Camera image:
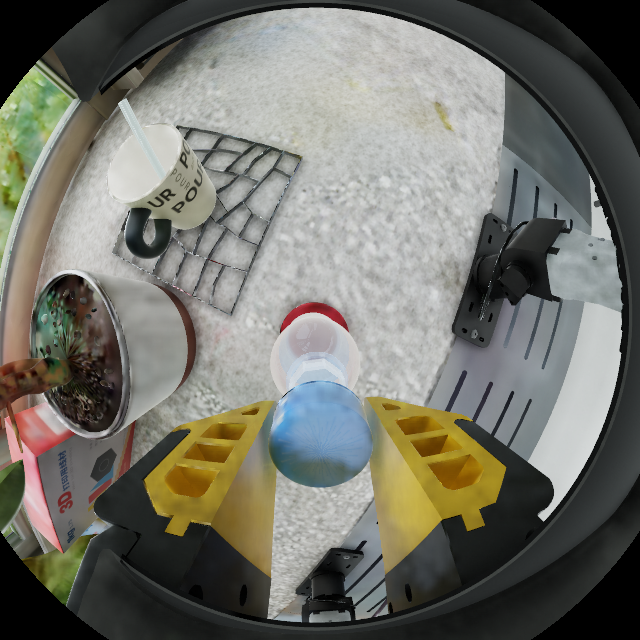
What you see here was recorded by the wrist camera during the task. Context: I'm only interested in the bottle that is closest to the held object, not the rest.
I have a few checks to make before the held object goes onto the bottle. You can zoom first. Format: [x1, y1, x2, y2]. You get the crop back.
[220, 320, 380, 480]
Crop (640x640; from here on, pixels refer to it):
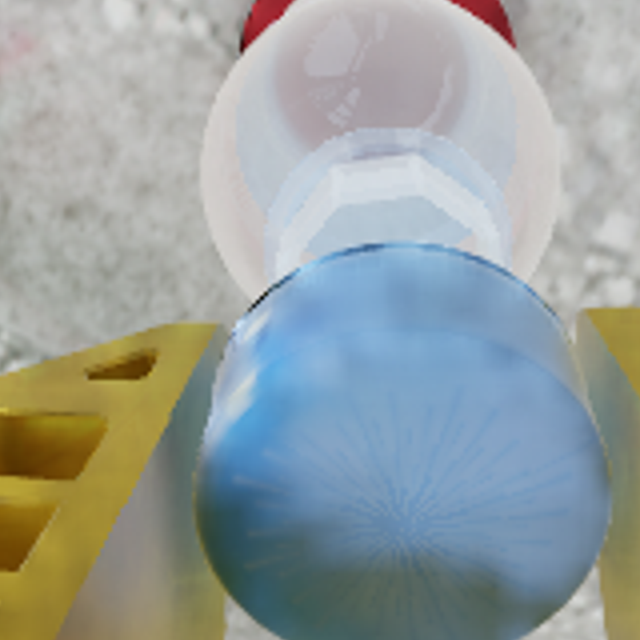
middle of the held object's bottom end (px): (399, 407)
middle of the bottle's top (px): (392, 296)
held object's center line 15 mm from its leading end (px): (402, 497)
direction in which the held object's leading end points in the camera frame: [-0.02, -0.10, 0.99]
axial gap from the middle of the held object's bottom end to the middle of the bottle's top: 25.7 mm
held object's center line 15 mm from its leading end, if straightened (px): (406, 489)
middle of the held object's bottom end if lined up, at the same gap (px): (401, 389)
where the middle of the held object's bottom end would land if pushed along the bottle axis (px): (391, 311)

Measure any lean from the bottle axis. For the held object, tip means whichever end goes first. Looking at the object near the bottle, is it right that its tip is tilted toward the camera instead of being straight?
Yes

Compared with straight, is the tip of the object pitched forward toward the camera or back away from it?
The tip is pitched forward toward the camera.

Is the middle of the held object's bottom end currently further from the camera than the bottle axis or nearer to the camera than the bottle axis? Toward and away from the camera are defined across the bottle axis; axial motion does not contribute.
further

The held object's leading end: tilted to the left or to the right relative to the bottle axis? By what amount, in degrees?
right, 1.5 degrees

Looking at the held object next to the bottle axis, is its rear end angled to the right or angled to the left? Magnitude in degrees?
left, 1.5 degrees
